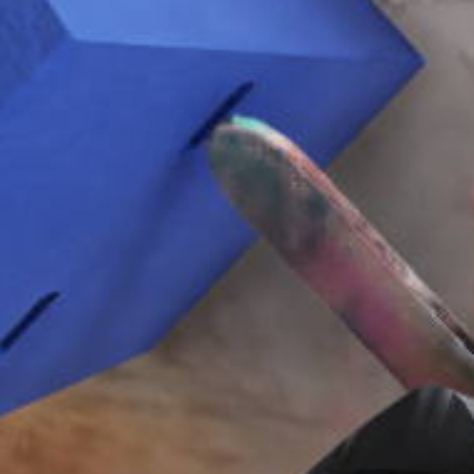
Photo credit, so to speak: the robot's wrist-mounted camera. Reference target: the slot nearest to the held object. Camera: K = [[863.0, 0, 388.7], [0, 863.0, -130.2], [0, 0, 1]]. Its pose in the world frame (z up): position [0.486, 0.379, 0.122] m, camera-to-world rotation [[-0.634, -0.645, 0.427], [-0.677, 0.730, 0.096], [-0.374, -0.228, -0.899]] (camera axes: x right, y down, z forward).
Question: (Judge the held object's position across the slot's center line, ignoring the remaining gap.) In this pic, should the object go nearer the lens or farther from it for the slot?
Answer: Farther
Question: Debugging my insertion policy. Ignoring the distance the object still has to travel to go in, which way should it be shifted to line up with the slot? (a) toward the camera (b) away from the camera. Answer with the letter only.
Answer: b
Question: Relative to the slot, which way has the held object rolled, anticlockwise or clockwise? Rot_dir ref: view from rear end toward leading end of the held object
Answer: Anticlockwise
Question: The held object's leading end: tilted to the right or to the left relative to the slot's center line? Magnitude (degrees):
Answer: 6.9 deg left
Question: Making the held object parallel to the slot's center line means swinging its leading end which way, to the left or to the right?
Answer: Right
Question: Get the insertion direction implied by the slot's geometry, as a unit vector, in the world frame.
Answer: [1.00, 0.00, 0.00]
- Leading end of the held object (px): (216, 124)
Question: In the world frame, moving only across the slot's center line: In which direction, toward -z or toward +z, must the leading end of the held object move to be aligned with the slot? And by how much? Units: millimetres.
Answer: 2.4 mm -z
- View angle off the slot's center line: 69.6 deg
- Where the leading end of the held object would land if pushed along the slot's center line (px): (209, 114)
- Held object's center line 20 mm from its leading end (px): (328, 245)
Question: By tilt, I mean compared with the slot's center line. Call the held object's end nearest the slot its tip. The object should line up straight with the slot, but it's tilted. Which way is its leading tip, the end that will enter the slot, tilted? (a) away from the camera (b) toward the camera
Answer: b
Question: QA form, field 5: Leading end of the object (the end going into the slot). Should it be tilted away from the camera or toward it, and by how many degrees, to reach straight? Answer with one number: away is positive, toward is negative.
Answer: 21.0°
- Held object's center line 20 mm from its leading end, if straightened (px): (313, 260)
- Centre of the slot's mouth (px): (216, 118)
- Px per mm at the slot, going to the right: 8.3
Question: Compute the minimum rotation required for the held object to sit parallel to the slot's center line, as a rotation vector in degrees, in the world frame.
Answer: [0, 22, 3]
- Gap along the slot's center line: 1.6 mm
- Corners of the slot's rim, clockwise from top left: (242, 82), (256, 82), (191, 152), (175, 154)
